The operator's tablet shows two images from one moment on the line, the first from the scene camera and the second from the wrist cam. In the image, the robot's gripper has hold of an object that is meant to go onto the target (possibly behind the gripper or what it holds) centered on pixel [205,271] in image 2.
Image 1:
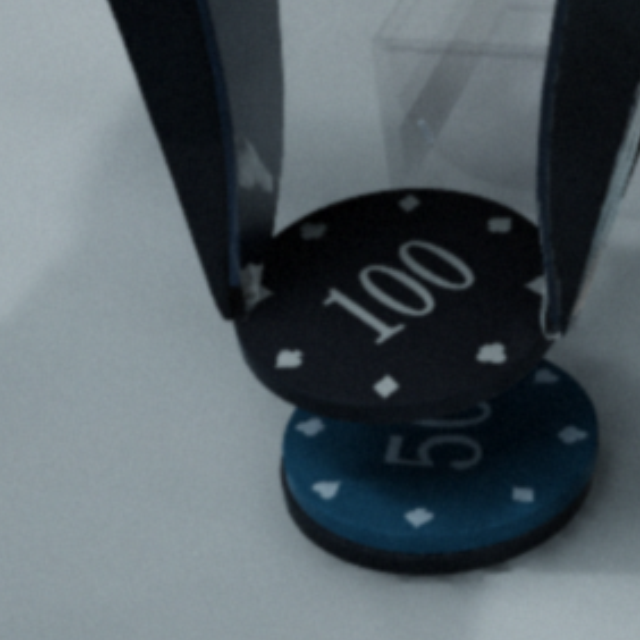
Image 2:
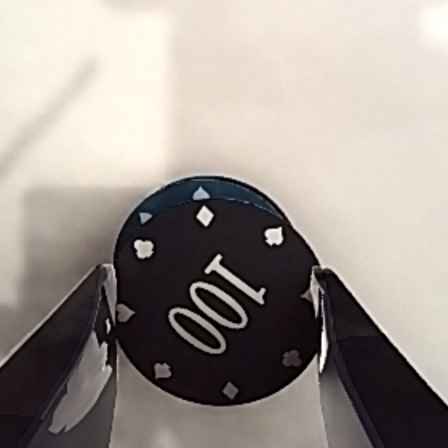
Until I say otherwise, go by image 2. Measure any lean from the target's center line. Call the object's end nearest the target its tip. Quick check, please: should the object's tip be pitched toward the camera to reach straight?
Yes
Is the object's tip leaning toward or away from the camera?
It's leaning away from the camera.
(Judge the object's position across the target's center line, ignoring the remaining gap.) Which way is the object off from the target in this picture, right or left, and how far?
Right, 3.5 mm
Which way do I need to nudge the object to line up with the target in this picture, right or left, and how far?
Left, 3.5 mm
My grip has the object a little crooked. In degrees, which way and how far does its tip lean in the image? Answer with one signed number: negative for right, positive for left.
-2°
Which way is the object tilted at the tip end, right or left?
Right
